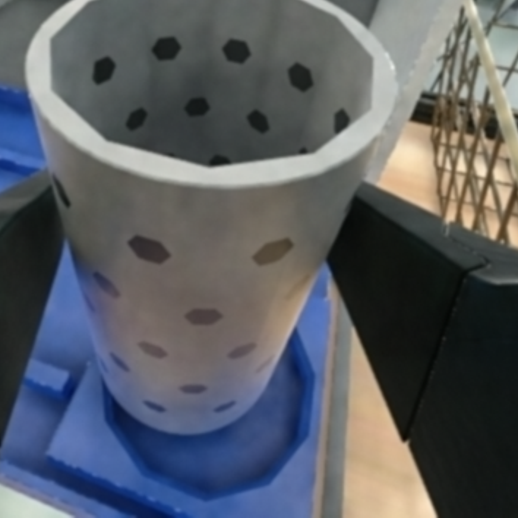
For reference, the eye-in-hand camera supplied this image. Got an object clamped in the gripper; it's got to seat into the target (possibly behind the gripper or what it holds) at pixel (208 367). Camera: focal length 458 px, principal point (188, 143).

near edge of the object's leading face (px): (169, 432)
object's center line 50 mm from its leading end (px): (194, 247)

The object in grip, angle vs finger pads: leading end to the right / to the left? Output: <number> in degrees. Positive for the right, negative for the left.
0

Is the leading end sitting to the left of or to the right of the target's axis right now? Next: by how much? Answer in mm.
left, 8.6 mm

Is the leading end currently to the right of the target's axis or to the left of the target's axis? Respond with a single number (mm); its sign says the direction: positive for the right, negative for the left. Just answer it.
-8.6
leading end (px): (186, 332)

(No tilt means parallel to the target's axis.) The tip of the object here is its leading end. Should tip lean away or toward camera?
toward
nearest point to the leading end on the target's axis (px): (209, 362)
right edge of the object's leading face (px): (275, 347)
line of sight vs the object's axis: 23 degrees

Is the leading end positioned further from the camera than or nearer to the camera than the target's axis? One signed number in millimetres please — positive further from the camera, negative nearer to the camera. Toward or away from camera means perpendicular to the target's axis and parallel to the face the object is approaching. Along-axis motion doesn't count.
+8.5

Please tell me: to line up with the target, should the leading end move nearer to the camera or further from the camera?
nearer
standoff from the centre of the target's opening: 3.5 mm
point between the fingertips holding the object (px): (195, 186)
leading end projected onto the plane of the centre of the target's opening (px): (185, 337)
